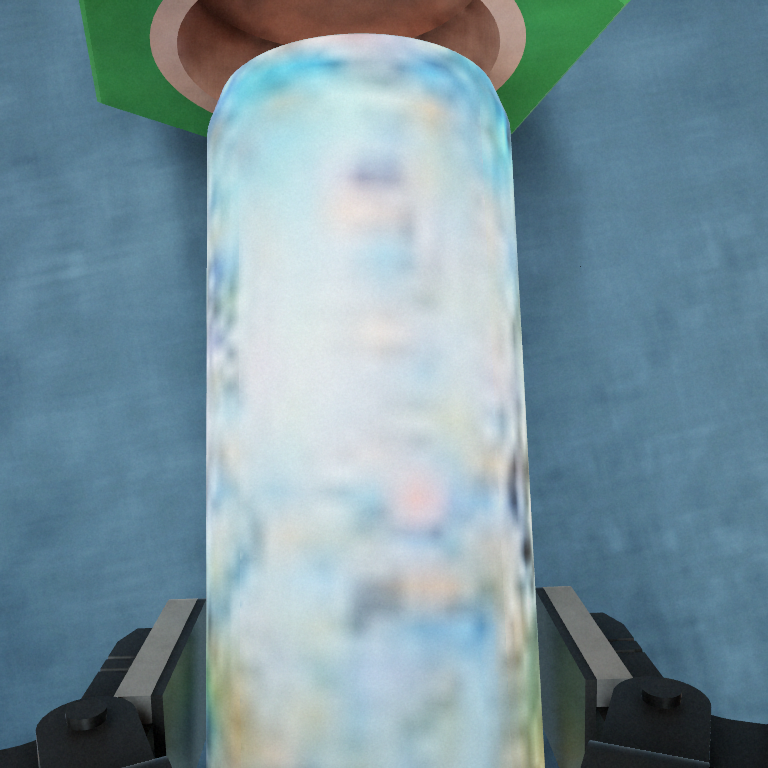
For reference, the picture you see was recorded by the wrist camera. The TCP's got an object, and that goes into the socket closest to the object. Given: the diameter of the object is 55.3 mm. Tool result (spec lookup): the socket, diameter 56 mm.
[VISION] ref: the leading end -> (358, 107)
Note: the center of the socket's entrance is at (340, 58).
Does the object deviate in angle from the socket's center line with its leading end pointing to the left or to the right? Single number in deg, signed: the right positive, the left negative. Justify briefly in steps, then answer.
Leading end at (358, 107)
50 mm back along its center line: (365, 371)
If it were straight, that would be at (367, 371)
The difference has a component of 2.1 px to the left
At about 5.62 px/mm, that's 2.1 / 5.62 = 0.4 mm
Its tail end leans asin(0.4 / 50) = 0° that way
Answer: 0

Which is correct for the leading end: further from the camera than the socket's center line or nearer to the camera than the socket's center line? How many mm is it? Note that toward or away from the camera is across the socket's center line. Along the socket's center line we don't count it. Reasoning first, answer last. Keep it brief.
Leading end at (358, 107), socket at (340, 58)
Gap along the axis ≈ 4.6 mm
Pushed straight in, it lands at (358, 84)
Its miss has a component of 25.9 px further from the camera
Scale that way ≈ 2.82 px/mm
Offset = 25.9 / 2.82 = 9.2 mm
Answer: Further, 9.2 mm

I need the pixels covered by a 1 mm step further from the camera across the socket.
3.0

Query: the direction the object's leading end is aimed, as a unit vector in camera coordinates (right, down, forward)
[-0.03, -0.99, 0.15]

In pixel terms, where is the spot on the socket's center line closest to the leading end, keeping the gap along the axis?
(340, 83)
